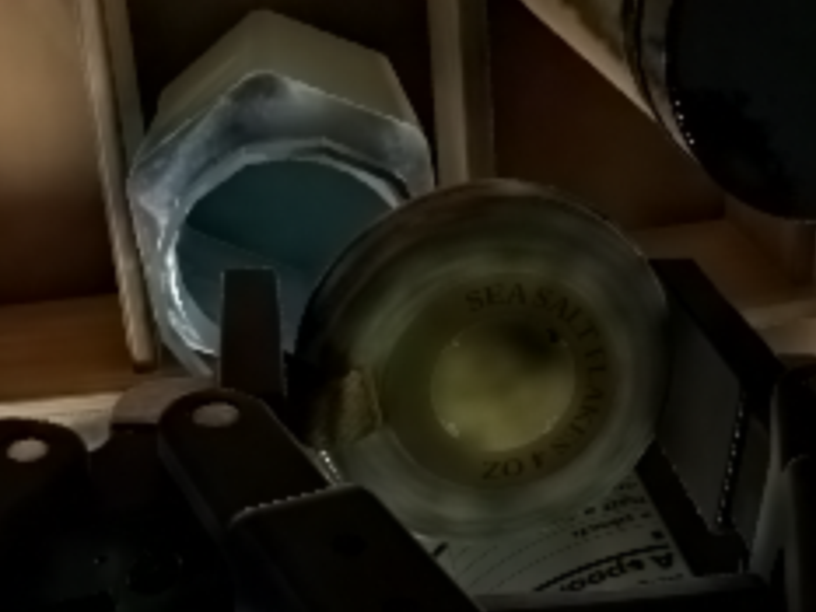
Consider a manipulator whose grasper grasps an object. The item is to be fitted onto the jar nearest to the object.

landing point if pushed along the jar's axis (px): (451, 284)
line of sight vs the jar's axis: 24°
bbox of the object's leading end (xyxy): [293, 178, 665, 526]
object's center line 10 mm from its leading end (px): (499, 395)

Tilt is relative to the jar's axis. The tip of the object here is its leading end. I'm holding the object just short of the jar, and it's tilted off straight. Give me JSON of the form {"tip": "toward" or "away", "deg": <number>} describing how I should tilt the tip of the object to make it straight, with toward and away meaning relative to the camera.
{"tip": "toward", "deg": 3}
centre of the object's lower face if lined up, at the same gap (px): (310, 368)
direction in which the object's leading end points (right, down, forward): [-0.04, -0.27, 0.96]
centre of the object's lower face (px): (484, 363)
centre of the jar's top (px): (299, 287)
